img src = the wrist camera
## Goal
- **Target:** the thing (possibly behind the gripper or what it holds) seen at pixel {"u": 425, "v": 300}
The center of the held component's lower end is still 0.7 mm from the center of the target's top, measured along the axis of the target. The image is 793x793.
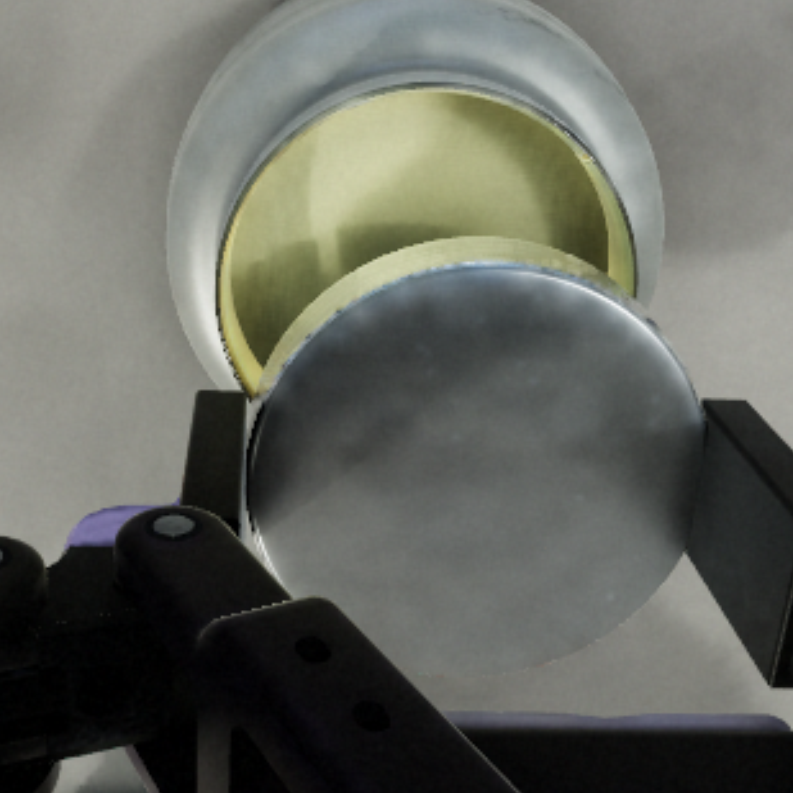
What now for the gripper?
Move the held component 23.5 mm closer to the camera. Then slide it straight on.

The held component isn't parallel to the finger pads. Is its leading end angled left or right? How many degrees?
Right, 1 degree
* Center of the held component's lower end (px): (465, 449)
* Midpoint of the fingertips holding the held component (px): (468, 442)
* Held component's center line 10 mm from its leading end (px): (474, 479)
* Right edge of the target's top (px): (638, 243)
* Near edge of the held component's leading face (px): (413, 243)
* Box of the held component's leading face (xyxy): [246, 235, 685, 633]
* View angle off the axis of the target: 19 degrees
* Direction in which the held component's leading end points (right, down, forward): [0.00, -0.40, 0.91]
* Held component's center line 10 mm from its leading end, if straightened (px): (473, 479)
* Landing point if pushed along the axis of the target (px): (464, 446)
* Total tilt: 1 degree
